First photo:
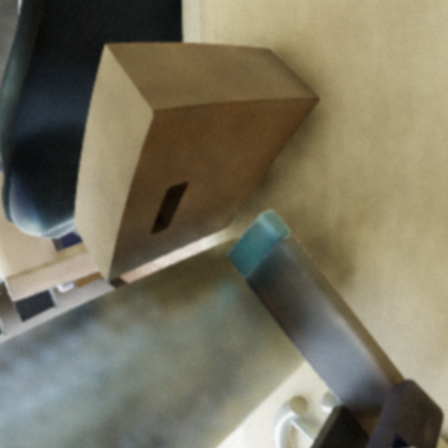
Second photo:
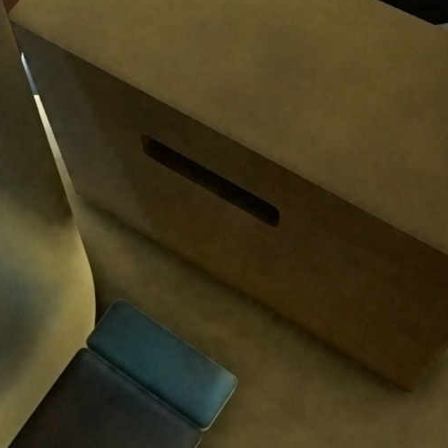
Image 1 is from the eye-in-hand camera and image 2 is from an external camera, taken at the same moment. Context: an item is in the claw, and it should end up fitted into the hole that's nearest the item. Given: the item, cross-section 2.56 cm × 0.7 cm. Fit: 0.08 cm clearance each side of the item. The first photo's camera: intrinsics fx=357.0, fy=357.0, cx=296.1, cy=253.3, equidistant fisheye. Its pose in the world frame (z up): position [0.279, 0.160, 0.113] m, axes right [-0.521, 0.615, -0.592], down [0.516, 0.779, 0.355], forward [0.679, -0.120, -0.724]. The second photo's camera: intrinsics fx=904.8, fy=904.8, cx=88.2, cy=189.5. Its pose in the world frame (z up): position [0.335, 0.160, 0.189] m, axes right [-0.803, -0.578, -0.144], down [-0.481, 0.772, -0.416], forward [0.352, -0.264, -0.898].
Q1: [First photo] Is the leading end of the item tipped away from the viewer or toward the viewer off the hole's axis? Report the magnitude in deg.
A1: 1° toward

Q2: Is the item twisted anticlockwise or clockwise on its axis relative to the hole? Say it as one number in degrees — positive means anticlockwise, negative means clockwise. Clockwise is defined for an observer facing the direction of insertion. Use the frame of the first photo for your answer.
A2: -6

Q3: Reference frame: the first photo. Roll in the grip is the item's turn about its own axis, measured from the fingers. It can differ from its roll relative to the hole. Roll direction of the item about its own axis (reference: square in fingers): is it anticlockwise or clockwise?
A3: clockwise

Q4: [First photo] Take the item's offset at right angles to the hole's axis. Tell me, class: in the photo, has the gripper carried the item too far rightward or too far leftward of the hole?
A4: It has carried it too far rightward.

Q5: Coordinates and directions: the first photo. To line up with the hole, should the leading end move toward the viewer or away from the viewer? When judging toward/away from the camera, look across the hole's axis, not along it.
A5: toward
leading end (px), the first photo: (247, 232)
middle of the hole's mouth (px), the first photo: (168, 209)
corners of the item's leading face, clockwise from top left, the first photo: (260, 211), (274, 206), (236, 249), (223, 255)
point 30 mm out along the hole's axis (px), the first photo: (216, 279)
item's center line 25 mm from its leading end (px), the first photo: (292, 290)
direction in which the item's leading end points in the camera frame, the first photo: [-0.61, -0.78, 0.11]
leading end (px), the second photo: (177, 339)
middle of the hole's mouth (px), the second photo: (208, 180)
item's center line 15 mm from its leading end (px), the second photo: (128, 409)
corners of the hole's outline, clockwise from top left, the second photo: (139, 131), (280, 209), (277, 229), (144, 154)
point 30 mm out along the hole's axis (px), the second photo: (106, 324)
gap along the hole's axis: 22.5 mm
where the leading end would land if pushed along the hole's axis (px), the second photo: (245, 238)
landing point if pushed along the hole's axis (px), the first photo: (211, 184)
